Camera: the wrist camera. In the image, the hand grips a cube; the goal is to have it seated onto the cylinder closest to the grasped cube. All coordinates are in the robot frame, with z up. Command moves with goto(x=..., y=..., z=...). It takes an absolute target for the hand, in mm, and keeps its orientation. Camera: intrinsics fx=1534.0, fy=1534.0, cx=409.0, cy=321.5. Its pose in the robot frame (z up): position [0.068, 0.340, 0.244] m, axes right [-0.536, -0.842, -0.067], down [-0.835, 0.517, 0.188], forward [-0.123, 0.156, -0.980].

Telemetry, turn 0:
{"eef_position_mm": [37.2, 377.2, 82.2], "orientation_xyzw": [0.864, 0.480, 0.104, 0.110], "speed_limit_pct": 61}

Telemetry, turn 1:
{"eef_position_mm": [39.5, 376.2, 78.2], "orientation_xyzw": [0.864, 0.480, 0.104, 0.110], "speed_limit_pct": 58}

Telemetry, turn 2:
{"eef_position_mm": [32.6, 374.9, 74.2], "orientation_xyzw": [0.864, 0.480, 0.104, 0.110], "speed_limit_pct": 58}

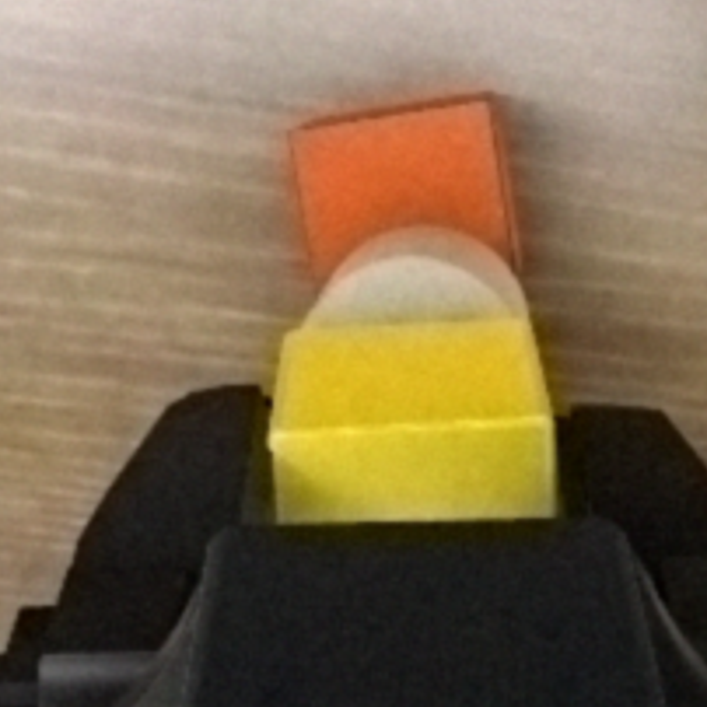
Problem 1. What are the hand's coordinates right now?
[32.6, 374.9, 74.2]
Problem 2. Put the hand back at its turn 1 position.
goto(x=39.5, y=376.2, z=78.2)
